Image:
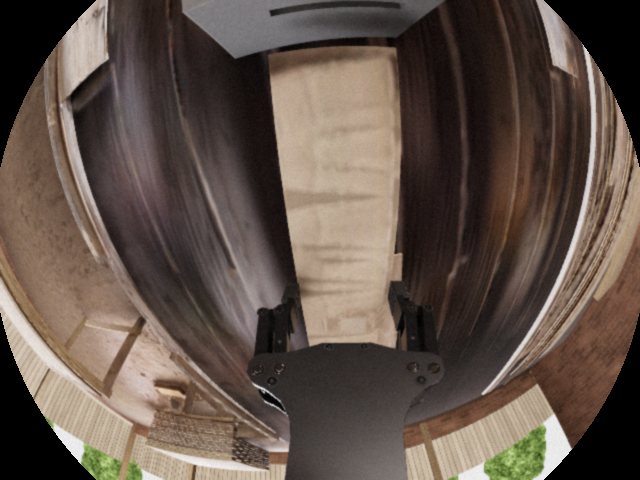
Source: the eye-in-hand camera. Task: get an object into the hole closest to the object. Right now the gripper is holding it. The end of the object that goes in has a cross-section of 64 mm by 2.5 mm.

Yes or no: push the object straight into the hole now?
No. Swing the object's tail end 5.7° right, pivoting on its leading end. Twist it 7.6° clockwise, as seen from its tail end. Move the object 8.7 mm right and 2.9 mm closer to the camera. Then push it straight in.
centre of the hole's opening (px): [339, 4]
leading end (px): [331, 47]
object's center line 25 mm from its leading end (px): [335, 91]
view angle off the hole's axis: 60.3°
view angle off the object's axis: 70.4°
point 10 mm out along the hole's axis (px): [343, 19]
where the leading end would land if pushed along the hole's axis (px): [323, 9]
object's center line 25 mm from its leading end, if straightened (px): [340, 91]
